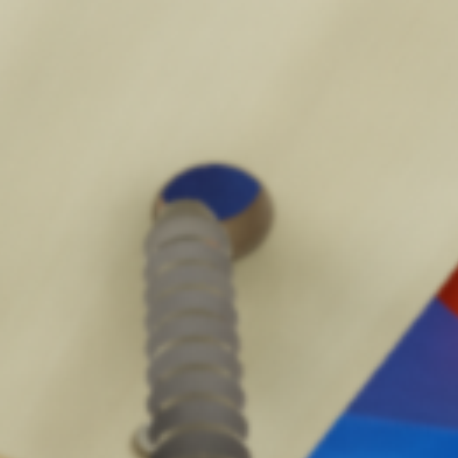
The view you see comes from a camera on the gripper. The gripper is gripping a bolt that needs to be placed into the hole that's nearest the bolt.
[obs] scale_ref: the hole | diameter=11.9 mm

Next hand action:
Swing the bolt's back end 10° nearer to the camera, pivoting on its leading end. Move the bolt 3.0 mm to the right and 1.6 mm further from the camera. Then push it straight in.
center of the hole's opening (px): (213, 215)
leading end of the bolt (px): (185, 218)
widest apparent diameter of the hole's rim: 113 px
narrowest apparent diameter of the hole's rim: 94 px
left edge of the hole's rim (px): (156, 219)
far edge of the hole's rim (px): (216, 262)
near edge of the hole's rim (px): (210, 166)
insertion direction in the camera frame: [-0.05, -0.71, 0.70]
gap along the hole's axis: 2.8 mm
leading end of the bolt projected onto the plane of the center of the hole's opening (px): (184, 204)
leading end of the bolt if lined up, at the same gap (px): (214, 229)
